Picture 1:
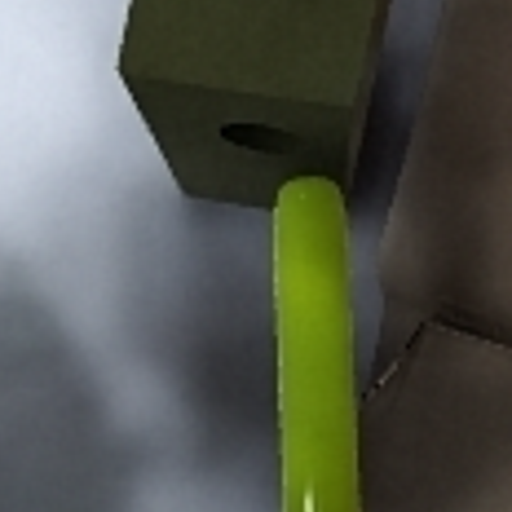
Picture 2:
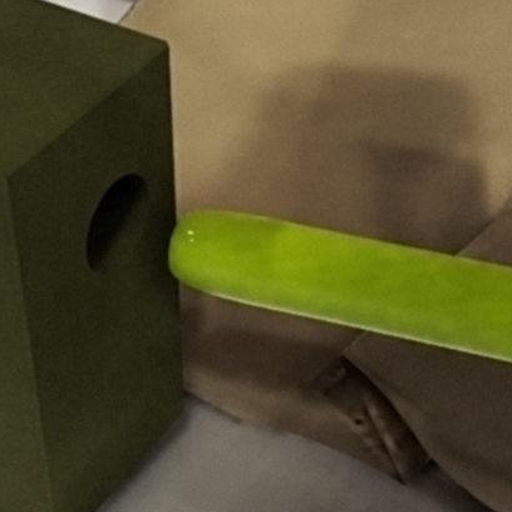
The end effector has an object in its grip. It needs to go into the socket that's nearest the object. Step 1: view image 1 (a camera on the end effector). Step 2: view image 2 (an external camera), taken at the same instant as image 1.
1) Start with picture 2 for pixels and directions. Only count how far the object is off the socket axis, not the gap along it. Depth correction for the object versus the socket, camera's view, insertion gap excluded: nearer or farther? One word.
nearer
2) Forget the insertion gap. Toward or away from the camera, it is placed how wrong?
Too far away from the camera
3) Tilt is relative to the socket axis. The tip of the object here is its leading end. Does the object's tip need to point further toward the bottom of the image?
No
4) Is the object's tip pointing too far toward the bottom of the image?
Yes
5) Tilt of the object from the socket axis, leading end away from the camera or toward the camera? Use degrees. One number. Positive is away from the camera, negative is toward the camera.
-11
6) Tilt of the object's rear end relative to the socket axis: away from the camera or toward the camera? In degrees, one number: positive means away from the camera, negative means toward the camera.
+11
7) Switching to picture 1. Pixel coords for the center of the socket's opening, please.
(263, 139)
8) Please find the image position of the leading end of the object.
(308, 182)
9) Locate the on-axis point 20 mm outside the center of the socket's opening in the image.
(236, 266)
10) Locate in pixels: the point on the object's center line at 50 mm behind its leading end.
(322, 493)
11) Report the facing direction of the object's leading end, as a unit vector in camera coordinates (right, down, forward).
[-0.05, -1.00, 0.00]
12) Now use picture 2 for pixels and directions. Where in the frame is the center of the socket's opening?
(118, 224)
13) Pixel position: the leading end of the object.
(175, 243)
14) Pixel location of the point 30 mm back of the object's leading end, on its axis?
(393, 289)
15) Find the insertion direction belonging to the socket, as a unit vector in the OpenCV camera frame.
[-0.86, -0.34, 0.39]
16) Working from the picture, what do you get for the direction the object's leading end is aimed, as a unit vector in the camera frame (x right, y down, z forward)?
[-0.96, -0.20, 0.20]
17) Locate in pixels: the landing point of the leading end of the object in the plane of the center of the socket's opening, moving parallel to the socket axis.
(154, 234)
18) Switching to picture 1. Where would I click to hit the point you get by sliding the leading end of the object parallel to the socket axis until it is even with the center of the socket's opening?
(312, 160)
